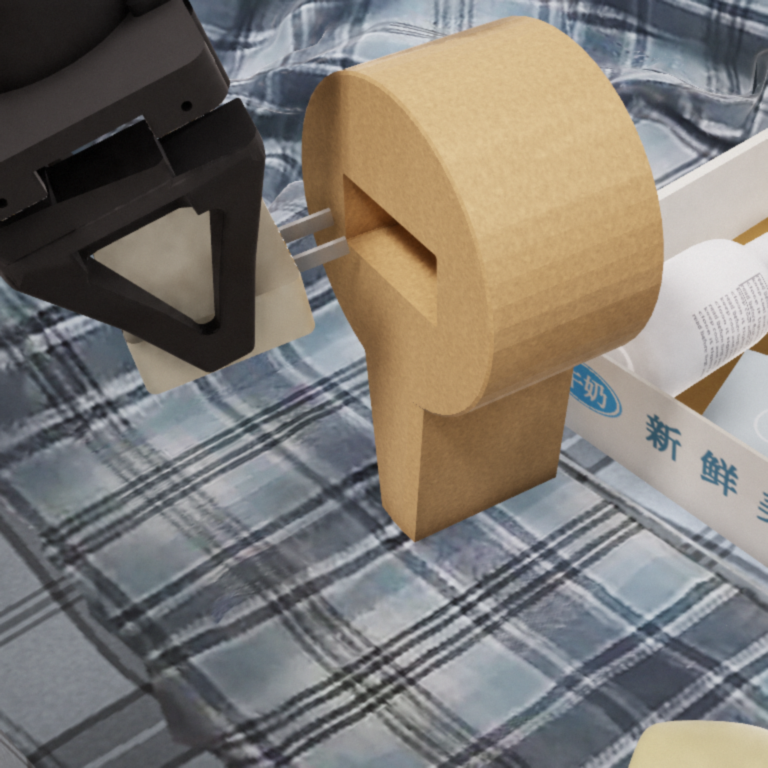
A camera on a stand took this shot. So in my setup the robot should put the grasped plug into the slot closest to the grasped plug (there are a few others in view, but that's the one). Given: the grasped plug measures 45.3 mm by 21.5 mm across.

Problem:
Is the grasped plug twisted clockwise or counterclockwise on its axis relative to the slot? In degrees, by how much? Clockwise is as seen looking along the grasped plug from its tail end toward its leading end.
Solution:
Clockwise, 6 degrees
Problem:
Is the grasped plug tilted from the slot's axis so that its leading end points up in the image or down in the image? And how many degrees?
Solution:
Up, 1 degree
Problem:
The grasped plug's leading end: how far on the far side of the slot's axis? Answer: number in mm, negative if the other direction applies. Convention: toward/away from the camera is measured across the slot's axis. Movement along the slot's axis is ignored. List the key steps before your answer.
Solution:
Leading end at (339, 230), slot at (388, 248)
Gap along the axis ≈ 2.5 mm
Pushed straight in, it lands at (347, 227)
Its miss has a component of 31.6 px away from the camera
Scale that way ≈ 1.5 px/mm
Offset = 31.6 / 1.5 = 21.1 mm
Final answer: 21.1
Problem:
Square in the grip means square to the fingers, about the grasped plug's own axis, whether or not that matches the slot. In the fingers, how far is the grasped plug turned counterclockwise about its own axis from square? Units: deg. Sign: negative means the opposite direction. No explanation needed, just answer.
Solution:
-7
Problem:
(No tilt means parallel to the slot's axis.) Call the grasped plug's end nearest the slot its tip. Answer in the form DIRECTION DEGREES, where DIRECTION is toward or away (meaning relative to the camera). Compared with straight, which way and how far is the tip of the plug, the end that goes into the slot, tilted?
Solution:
toward 16
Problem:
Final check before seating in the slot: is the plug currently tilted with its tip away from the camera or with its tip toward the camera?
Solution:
It is tilted with its tip 16° toward the camera.
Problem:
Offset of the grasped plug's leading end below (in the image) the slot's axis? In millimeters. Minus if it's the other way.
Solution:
-9.4
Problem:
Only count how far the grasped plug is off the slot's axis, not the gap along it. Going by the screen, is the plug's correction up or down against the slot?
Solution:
The correction is down on the screen.
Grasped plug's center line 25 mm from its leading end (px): (255, 263)
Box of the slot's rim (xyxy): [342, 172, 436, 328]
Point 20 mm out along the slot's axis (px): (324, 273)
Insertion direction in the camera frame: [0.85, -0.35, 0.39]
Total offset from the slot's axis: 23.1 mm
